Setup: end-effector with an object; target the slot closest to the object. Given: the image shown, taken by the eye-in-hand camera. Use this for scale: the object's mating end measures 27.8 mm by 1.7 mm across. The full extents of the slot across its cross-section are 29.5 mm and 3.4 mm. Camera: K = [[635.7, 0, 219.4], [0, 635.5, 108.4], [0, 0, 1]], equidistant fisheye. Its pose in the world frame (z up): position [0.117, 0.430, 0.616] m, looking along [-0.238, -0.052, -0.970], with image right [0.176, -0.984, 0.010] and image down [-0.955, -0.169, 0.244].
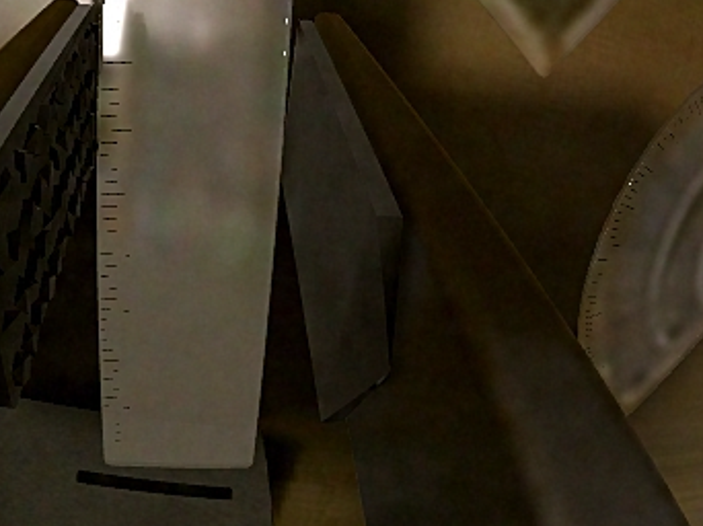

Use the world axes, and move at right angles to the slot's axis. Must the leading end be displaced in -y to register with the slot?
No
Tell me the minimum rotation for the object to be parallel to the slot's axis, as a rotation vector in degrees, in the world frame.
[0, -4, -6]
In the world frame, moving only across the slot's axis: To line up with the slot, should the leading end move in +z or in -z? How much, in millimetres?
+z, 3.3 mm
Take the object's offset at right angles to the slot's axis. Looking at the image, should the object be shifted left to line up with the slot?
Yes
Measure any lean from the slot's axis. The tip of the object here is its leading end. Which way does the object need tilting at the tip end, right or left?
Left
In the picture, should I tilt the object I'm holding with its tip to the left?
Yes
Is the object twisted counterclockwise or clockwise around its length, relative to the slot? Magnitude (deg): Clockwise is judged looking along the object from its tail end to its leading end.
0°
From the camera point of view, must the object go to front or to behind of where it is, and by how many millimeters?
To front, 3.5 mm
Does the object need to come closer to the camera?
Yes.
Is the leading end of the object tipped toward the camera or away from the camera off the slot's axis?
Toward
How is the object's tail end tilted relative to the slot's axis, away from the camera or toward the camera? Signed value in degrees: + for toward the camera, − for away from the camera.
-3
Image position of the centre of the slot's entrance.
(154, 486)
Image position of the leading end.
(177, 467)
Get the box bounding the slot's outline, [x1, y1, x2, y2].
[74, 469, 233, 500]
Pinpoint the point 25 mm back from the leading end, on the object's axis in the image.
(180, 361)
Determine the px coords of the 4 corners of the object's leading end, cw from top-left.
(107, 460), (247, 465), (248, 471), (106, 465)
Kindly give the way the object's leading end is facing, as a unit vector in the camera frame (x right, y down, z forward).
[-0.05, 0.98, 0.18]
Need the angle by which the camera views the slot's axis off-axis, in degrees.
42°
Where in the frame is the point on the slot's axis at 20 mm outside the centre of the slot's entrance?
(166, 411)
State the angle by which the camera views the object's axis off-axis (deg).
47°
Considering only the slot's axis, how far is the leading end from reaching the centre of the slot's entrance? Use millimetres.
2.9 mm
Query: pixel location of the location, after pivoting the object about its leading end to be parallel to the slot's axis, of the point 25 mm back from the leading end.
(195, 367)
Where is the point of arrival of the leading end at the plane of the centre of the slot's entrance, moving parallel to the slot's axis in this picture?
(175, 477)
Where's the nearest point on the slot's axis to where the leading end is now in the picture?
(156, 476)
